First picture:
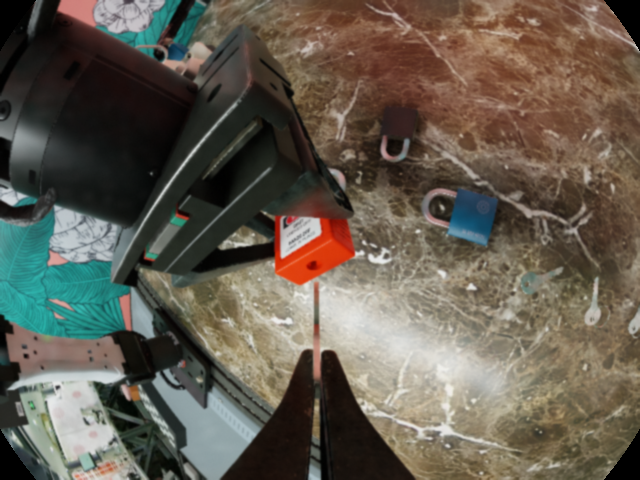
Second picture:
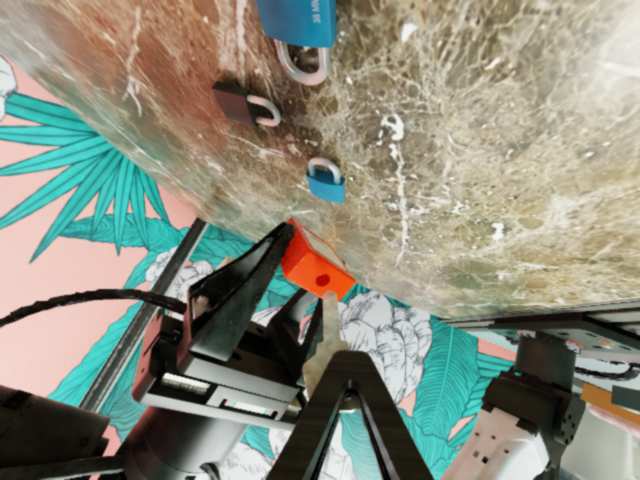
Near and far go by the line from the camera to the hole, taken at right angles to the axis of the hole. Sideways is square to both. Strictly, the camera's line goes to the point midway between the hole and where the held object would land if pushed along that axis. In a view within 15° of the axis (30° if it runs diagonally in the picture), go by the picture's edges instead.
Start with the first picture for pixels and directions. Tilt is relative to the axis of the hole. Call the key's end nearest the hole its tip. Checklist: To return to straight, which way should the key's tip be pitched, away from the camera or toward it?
The tip should be pitched 17.5° toward the camera.
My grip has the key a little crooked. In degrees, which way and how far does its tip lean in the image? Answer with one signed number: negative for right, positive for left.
-4.5°
